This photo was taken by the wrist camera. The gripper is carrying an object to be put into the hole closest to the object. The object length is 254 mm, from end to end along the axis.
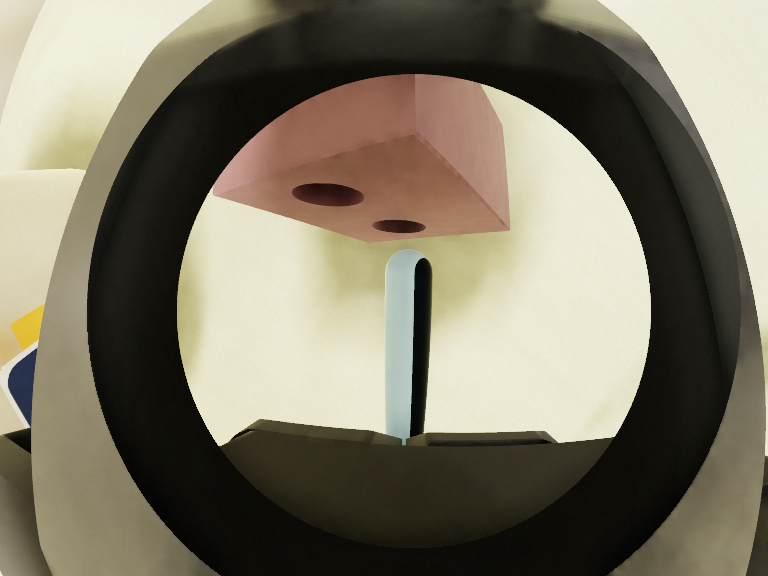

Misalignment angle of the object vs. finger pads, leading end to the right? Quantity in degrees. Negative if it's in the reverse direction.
0
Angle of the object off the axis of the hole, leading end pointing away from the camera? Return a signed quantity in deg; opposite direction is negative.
5
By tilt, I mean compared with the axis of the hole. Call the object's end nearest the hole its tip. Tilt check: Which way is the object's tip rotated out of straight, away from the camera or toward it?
The tip is rotated 5° away from the camera.
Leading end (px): [409, 249]
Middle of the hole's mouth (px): [399, 226]
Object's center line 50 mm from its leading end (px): [402, 419]
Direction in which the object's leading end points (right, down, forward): [0.04, -0.99, 0.15]
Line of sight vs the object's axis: 75°
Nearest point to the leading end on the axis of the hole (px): [398, 251]
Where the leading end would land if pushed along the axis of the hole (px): [409, 224]
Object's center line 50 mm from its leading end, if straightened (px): [405, 416]
